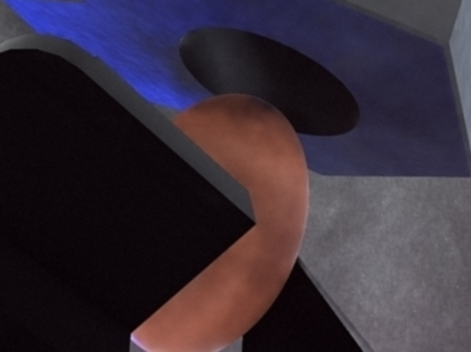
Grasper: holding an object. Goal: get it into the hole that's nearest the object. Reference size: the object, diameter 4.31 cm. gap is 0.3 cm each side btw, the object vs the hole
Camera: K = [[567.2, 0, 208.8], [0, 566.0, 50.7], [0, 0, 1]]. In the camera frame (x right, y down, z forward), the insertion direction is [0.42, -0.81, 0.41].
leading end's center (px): (261, 102)
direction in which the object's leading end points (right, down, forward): [0.43, -0.83, 0.35]
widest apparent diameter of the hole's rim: 195 px
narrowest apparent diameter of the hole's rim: 79 px
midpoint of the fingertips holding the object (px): (201, 200)
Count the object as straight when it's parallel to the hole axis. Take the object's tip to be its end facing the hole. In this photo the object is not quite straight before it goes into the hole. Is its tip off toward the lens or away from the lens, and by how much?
Toward the lens, 4°
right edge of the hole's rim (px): (354, 127)
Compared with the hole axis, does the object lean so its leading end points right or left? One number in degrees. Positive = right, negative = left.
0
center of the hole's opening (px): (265, 86)
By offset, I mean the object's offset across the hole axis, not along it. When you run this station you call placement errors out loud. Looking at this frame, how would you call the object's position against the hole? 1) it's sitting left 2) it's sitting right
2
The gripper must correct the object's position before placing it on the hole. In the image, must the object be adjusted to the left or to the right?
To the left
